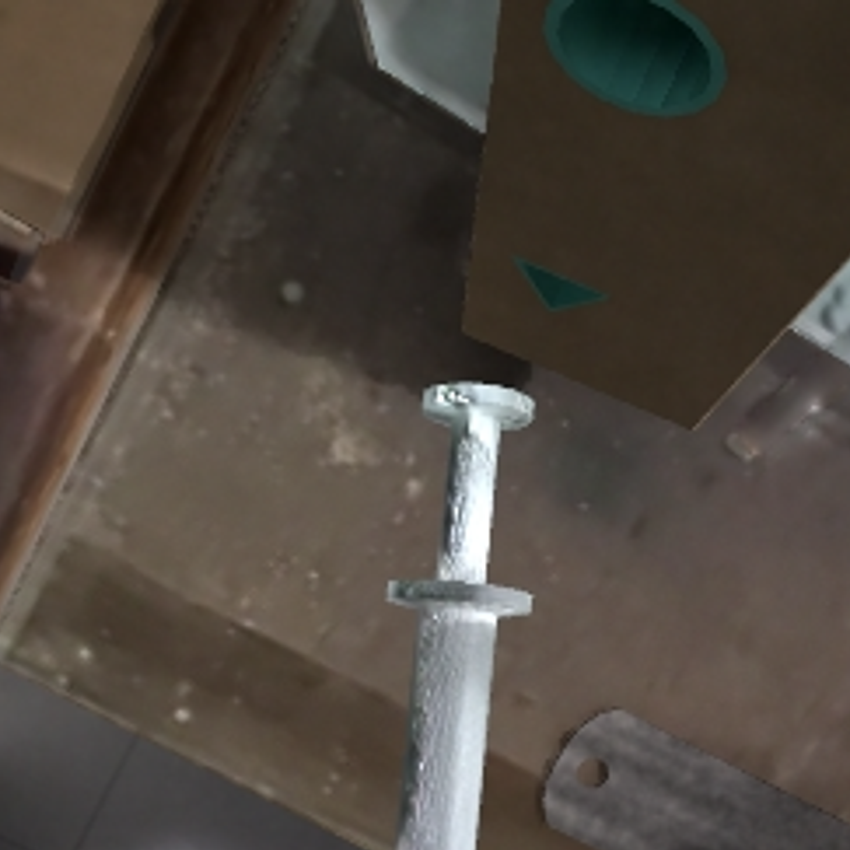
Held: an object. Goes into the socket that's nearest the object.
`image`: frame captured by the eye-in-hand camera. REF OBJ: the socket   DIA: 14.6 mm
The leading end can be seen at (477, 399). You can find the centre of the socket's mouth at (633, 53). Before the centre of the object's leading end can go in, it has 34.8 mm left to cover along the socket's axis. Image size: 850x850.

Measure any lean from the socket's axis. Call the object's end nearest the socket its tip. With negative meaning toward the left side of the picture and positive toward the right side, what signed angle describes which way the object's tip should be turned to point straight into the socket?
+18°
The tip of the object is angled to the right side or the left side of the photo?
It is angled to the left side.
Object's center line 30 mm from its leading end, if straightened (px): (341, 704)
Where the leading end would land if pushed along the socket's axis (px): (632, 53)
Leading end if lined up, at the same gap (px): (478, 399)
